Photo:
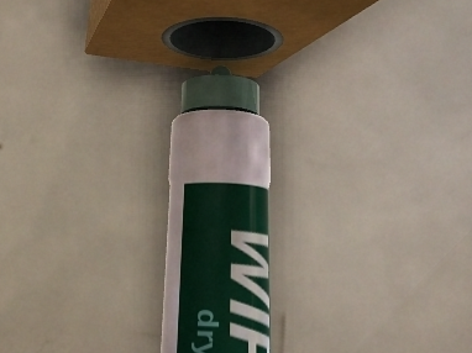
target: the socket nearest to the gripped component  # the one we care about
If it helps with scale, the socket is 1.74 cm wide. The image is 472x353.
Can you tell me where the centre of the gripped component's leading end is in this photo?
[220, 65]
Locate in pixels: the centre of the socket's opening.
[222, 40]
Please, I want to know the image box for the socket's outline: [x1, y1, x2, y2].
[169, 20, 275, 57]
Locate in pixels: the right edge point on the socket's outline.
[275, 41]
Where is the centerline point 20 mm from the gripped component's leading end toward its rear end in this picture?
[218, 181]
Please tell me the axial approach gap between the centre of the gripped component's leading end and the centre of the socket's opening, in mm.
1.3 mm
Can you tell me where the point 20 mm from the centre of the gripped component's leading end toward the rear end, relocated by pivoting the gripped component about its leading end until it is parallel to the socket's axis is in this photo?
[218, 181]
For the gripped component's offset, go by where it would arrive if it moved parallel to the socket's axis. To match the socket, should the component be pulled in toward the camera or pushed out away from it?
Pulled in
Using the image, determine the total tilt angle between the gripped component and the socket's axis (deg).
1 degree
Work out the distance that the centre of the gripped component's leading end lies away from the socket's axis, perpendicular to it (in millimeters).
9.4 mm
